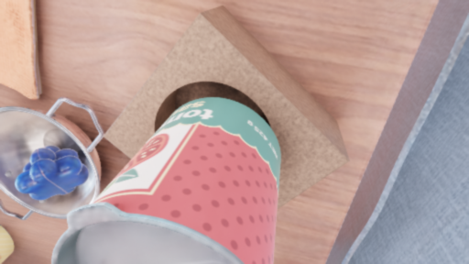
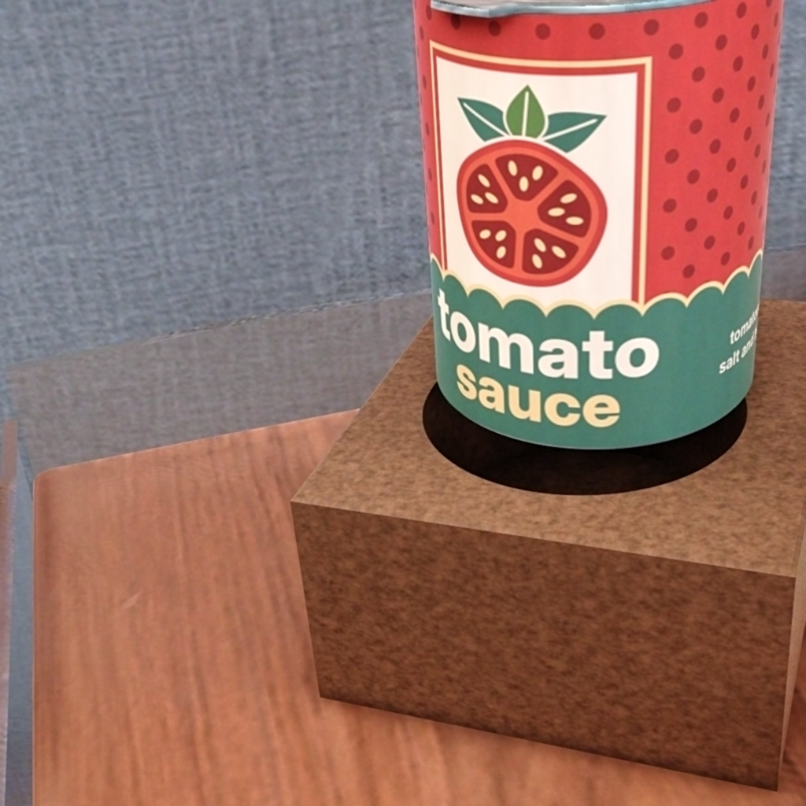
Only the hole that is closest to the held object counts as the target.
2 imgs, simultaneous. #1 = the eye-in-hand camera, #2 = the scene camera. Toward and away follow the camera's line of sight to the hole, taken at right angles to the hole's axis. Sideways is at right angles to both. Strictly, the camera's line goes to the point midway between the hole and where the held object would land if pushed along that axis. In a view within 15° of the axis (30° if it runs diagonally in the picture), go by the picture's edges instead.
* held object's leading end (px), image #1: (219, 153)
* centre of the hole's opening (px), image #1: (212, 140)
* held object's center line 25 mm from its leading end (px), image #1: (207, 182)
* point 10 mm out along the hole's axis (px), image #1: (207, 149)
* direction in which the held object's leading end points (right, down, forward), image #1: [0.18, -0.46, 0.87]
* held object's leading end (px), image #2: (591, 367)
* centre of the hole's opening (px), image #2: (581, 404)
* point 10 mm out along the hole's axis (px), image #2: (580, 361)
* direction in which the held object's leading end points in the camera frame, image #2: [0.07, 0.86, 0.50]
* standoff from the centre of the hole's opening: 4.6 mm
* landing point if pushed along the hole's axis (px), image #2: (591, 387)
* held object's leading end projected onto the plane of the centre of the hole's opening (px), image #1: (221, 149)

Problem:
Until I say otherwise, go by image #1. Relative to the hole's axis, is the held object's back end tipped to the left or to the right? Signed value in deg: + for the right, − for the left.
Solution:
0

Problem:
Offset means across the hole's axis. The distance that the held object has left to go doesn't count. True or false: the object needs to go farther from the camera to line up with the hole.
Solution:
False

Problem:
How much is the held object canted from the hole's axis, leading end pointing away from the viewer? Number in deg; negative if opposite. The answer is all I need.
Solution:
-1

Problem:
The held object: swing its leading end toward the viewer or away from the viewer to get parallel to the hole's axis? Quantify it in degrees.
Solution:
away, 1°
